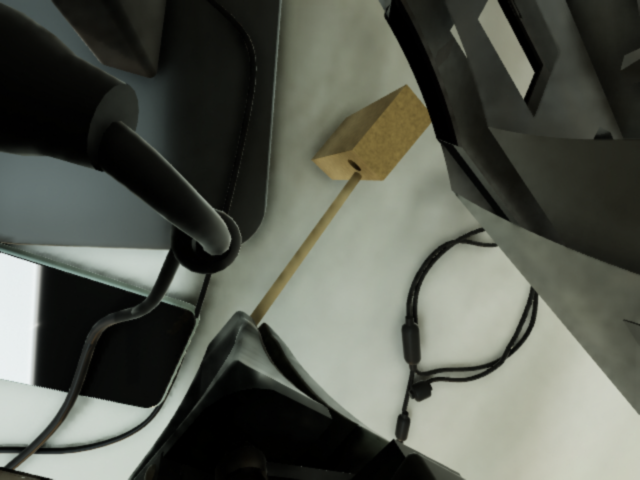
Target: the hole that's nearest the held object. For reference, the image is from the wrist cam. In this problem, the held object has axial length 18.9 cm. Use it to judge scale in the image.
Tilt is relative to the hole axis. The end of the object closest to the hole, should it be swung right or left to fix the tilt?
It should be swung right.
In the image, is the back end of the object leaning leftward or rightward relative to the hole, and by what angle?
Rightward, 3°
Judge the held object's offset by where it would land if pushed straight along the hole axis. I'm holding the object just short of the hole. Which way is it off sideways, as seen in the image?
Right.
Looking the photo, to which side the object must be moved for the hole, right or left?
Left
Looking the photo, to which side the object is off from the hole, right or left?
Right
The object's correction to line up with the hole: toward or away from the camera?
Away
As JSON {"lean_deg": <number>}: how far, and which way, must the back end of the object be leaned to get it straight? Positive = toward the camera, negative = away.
{"lean_deg": -10}
